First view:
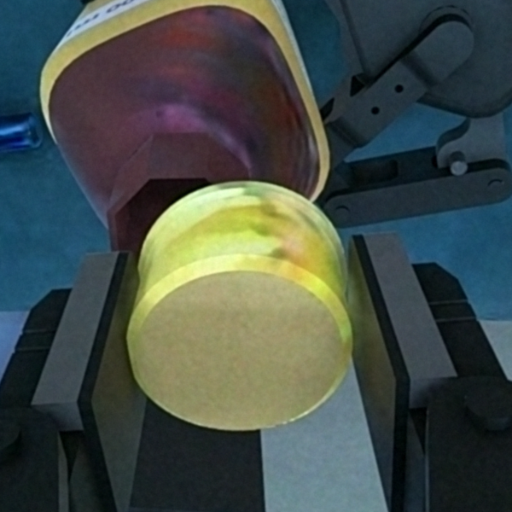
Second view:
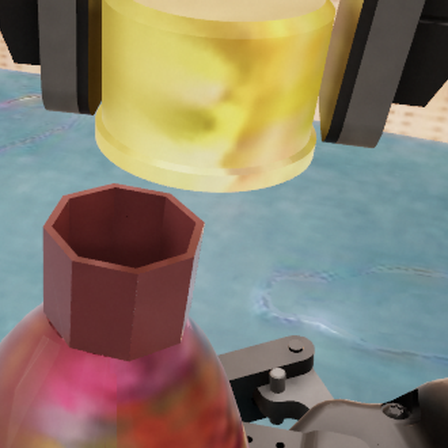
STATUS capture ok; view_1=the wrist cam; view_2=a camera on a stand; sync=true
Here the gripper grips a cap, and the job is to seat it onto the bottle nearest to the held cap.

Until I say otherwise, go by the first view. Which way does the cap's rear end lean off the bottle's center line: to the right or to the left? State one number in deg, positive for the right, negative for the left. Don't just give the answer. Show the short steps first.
Leading end at (242, 273)
20 mm back along its center line: (243, 345)
If it were straight, that would be at (245, 343)
The difference has a component of 2.4 px to the left
At about 7.11 px/mm, that's 2.4 / 7.11 = 0.3 mm
Its rear end leans asin(0.3 / 20) = 1° that way, so its leading end points to the right
=> -1
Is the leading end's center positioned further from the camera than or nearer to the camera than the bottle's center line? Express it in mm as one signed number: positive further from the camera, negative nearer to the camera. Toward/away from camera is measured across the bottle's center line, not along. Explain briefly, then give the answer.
The first view: leading end at (242, 273), bottle at (181, 238)
The second view: leading end at (202, 141), bottle at (125, 224)
Let g be the gap along the axis, d the offset away from the first view's camera, and s the offset to the right in the first view
s ≈ 10.6 mm
In the first view it looks 4.6 mm out along the axis: 0.46 g + 0.89 d - 0.07 s = 4.6
In the second view it looks 13.7 mm out along the axis: 0.84 g - 0.52 d - 0.14 s = 13.7
Solving: g = 16.5 mm, d = -2.5 mm
=> -2.5
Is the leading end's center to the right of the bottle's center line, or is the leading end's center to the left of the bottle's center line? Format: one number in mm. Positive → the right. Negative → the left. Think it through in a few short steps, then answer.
Leading end at (242, 273), bottle at (181, 238)
Gap along the axis ≈ 16.5 mm
Pushed straight on, it lands at (240, 227)
Its miss has a component of 58.9 px to the right
Scale that way ≈ 5.54 px/mm
Offset = 58.9 / 5.54 = 10.6 mm
=> 10.6
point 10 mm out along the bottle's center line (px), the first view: (178, 264)
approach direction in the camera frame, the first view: [-0.03, -0.53, 0.85]
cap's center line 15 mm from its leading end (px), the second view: (214, 43)
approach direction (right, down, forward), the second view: [-0.04, 0.78, 0.62]
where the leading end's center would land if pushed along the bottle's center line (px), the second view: (189, 230)
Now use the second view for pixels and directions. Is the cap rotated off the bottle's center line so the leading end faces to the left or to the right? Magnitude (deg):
1° right
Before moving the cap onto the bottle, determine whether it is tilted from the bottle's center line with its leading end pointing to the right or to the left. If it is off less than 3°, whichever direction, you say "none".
none
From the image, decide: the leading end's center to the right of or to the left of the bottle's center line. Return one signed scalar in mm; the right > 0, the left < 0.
10.9
